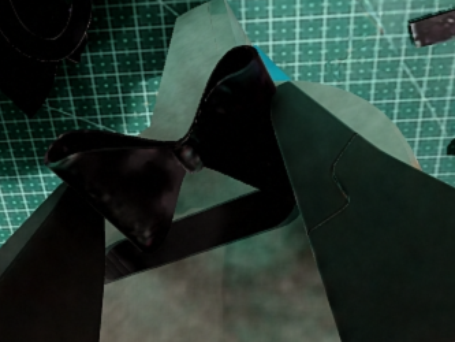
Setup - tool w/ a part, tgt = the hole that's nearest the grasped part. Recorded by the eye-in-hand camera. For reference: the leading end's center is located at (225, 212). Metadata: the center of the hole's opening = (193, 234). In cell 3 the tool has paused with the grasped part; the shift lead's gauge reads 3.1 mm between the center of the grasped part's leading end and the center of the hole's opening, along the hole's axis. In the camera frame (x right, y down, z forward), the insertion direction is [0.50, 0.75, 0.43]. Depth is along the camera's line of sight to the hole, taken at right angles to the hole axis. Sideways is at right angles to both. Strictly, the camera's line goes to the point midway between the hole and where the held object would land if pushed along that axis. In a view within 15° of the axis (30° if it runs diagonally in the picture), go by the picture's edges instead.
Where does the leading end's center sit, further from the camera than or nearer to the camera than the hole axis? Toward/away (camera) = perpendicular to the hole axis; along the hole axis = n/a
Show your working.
Leading end at (225, 212), hole at (193, 234)
Gap along the axis ≈ 3.1 mm
Pushed straight in, it lands at (232, 221)
Its miss has a component of 14.3 px nearer to the camera
Scale that way ≈ 3.11 px/mm
Offset = 14.3 / 3.11 = 4.6 mm
Answer: nearer
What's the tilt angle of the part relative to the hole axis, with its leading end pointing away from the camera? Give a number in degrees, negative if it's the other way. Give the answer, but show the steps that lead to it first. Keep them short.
If it were straight, the part would be seen about 49° from end-on
It's seen about 47° from end-on
Its rear end leans 49 - 47 = 2° nearer to the camera, so its leading end points further from the camera
Answer: +2
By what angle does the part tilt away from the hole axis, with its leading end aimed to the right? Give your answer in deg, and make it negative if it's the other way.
+1
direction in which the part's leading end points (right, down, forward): [0.50, 0.72, 0.47]
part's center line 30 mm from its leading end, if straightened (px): (154, 114)
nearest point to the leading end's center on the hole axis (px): (186, 225)
